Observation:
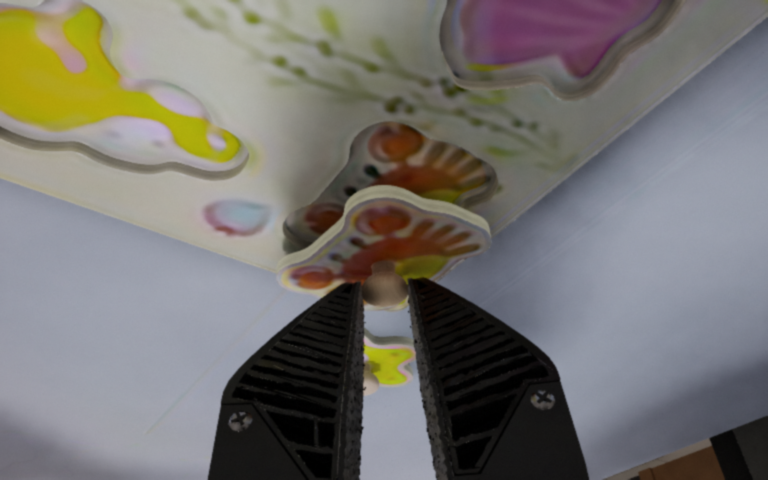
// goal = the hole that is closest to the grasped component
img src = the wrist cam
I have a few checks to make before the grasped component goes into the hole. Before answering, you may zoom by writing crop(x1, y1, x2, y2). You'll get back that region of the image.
crop(190, 0, 640, 450)
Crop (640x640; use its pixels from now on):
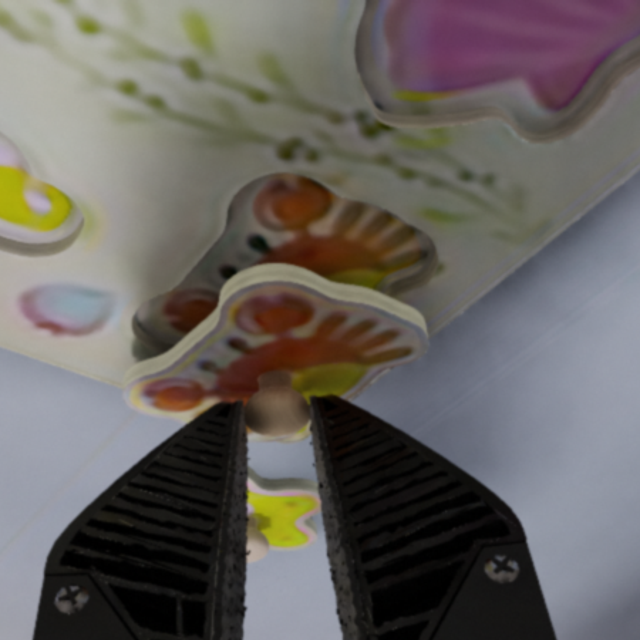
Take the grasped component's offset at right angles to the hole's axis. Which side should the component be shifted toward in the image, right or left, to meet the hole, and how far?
Right, 2.8 mm
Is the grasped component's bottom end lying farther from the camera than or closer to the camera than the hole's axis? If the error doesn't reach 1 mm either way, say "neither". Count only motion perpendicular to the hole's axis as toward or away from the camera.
farther
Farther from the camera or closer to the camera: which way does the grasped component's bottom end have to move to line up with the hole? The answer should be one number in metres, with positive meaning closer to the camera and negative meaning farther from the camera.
0.0073
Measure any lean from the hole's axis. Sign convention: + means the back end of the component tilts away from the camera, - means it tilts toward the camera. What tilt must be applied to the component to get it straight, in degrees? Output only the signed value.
-8
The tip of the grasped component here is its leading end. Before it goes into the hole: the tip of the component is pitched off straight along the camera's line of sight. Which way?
Toward the lens
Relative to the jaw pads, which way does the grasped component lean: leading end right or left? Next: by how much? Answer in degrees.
0°
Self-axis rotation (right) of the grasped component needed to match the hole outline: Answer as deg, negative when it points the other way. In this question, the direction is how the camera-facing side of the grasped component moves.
0
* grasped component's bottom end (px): (267,357)
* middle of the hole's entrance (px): (278,297)
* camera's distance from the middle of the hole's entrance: 17.9 cm
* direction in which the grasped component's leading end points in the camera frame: [-0.05, -0.85, 0.52]
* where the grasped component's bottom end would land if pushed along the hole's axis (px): (266,321)
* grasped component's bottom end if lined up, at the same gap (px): (280,334)
